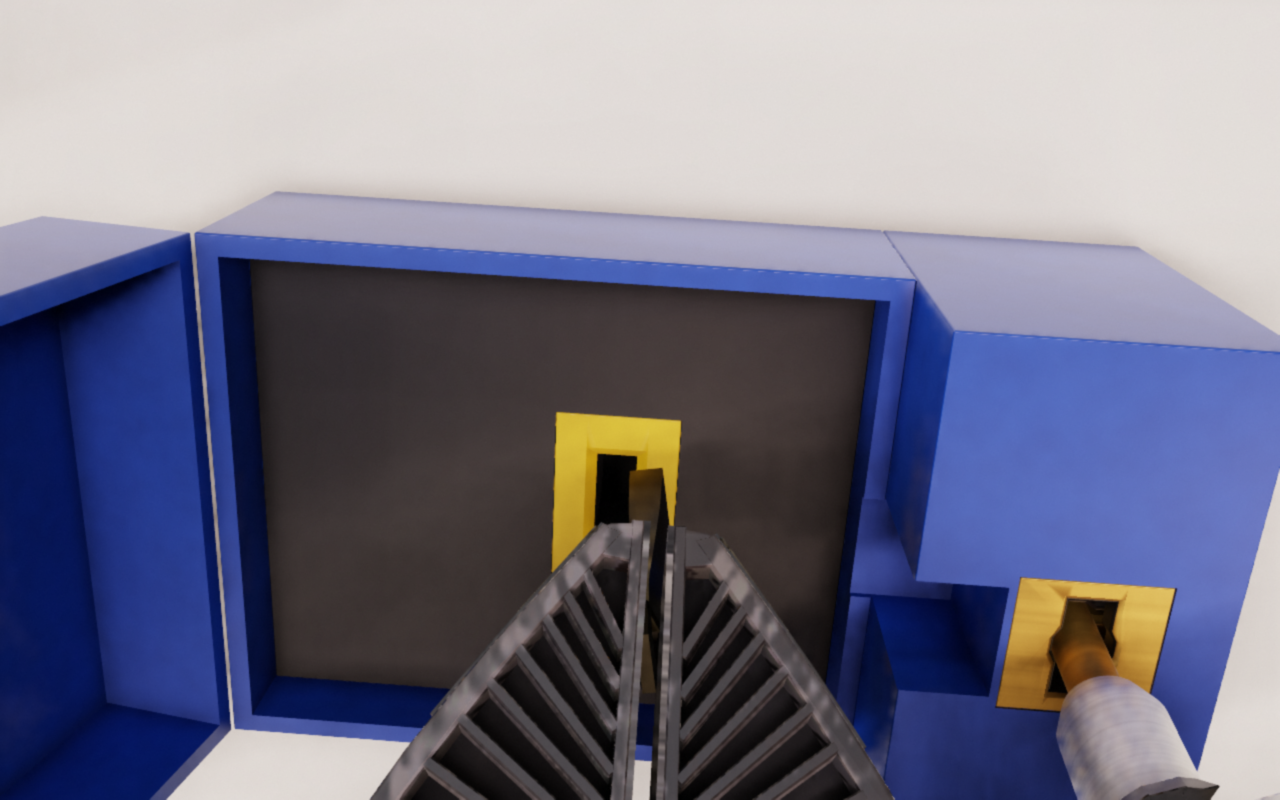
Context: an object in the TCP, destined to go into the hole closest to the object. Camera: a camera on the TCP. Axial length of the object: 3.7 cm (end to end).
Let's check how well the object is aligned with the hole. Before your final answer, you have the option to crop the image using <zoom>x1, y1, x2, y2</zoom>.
<zoom>450, 280, 870, 700</zoom>
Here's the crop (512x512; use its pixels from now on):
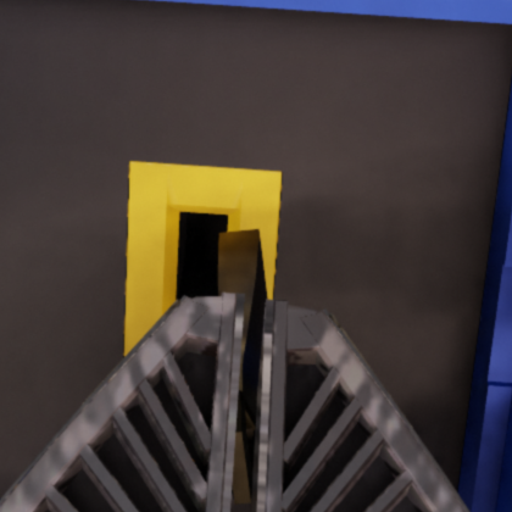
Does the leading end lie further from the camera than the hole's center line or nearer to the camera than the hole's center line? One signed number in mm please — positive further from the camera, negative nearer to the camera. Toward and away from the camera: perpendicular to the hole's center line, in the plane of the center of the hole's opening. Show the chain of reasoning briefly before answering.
Leading end at (245, 278), hole at (200, 267)
Gap along the axis ≈ 12.7 mm
Pushed straight in, it lands at (249, 231)
Its miss has a component of 41.8 px nearer to the camera
Scale that way ≈ 7.66 px/mm
Offset = 41.8 / 7.66 = 5.5 mm
=> -5.5
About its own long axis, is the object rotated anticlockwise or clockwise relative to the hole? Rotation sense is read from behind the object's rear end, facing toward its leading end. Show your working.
Across its leading end, its midline runs from (225, 279) to (265, 276)
Matched to the hole, that would run from (225, 276) to (265, 279)
So it's rolled about 10° anticlockwise
=> Anticlockwise
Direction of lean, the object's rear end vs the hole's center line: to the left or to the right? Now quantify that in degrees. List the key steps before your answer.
Leading end at (245, 278)
30 mm back along its center line: (239, 422)
If it were straight, that would be at (231, 423)
The difference has a component of 8.5 px to the right
At about 11.15 px/mm, that's 8.5 / 11.15 = 0.8 mm
Its rear end leans asin(0.8 / 30) = 2° that way, so its leading end points to the left
=> 2° right
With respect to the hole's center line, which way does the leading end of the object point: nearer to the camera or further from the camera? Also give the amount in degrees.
0°
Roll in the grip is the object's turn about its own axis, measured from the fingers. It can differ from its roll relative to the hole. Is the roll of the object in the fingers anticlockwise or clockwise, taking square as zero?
Anticlockwise
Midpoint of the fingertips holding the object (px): (249, 354)
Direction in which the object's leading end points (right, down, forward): [0.02, -0.34, 0.94]
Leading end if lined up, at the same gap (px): (192, 315)
